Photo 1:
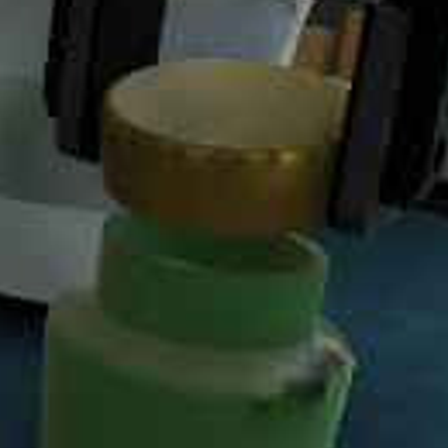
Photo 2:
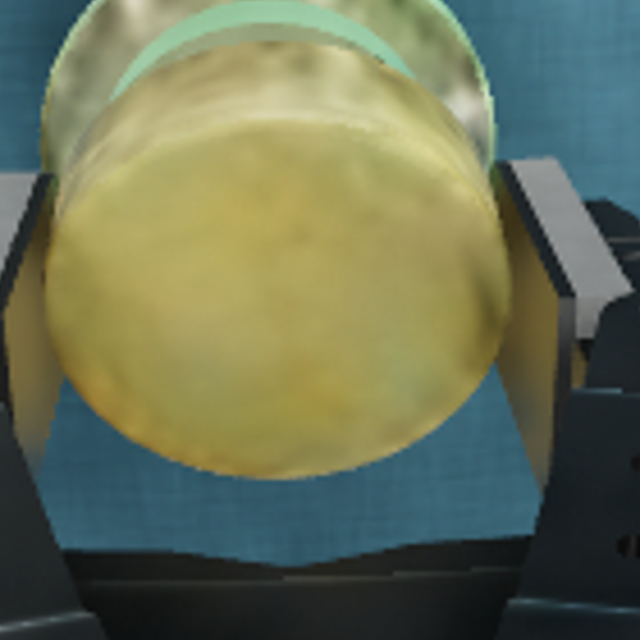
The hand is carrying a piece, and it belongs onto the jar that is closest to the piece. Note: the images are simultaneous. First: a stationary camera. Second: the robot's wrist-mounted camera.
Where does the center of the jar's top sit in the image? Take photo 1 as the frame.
(216, 240)
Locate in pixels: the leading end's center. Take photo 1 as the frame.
(231, 176)
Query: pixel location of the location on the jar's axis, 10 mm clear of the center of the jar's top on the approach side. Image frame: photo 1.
(225, 187)
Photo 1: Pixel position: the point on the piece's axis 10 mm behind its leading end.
(235, 125)
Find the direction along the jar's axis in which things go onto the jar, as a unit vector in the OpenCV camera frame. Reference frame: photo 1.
[-0.18, 0.96, 0.20]
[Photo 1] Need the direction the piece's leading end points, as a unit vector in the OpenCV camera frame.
[-0.10, 0.90, 0.43]
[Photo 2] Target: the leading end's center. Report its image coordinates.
(275, 231)
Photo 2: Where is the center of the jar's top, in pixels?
(268, 199)
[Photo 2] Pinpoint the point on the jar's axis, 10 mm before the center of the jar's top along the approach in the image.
(269, 230)
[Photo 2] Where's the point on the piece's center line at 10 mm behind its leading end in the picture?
(276, 287)
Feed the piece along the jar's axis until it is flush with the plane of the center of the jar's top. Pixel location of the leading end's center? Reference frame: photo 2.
(273, 194)
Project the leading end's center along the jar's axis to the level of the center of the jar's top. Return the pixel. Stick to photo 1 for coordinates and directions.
(221, 240)
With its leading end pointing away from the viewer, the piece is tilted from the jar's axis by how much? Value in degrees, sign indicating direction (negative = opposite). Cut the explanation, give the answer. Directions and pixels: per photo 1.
13
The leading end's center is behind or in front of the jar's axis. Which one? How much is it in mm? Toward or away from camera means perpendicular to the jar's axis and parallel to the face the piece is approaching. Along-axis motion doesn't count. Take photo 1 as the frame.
Behind, 0.3 mm
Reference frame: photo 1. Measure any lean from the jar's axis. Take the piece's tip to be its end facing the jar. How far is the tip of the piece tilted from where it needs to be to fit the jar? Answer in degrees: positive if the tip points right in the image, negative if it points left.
+6°
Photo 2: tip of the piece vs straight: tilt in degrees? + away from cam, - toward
-15°
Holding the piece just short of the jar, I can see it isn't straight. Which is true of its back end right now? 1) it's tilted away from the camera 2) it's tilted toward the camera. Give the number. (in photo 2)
1
